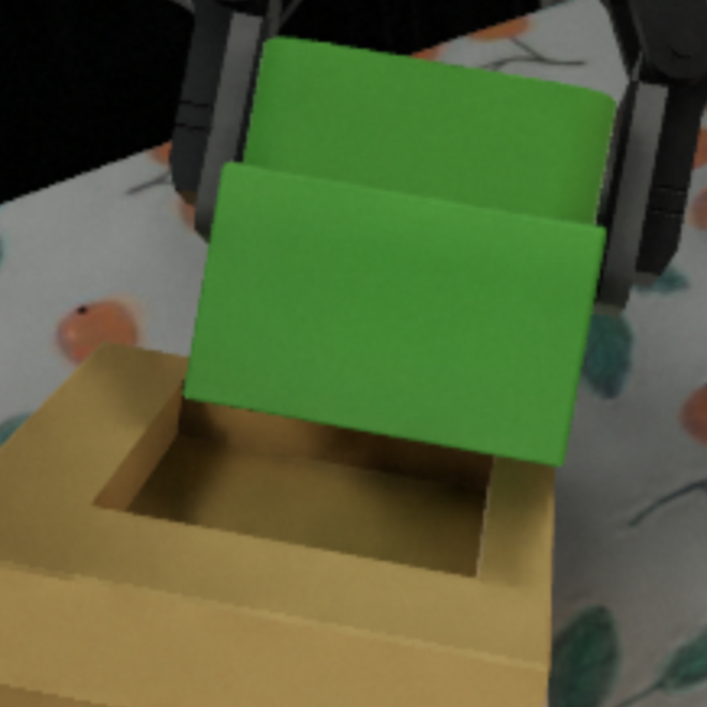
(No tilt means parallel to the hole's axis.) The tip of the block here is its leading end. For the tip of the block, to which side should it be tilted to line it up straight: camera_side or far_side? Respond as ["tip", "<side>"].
["tip", "far_side"]
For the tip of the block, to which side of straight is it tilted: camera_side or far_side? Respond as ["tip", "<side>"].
["tip", "camera_side"]
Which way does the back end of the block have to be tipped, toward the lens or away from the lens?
Toward the lens
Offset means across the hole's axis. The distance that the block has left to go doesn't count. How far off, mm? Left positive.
-11.4 mm
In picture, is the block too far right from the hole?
Yes
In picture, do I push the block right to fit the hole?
No
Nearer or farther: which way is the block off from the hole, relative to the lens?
Nearer
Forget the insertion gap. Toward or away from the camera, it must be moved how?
Away from the camera
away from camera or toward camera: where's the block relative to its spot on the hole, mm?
toward camera, 5.8 mm
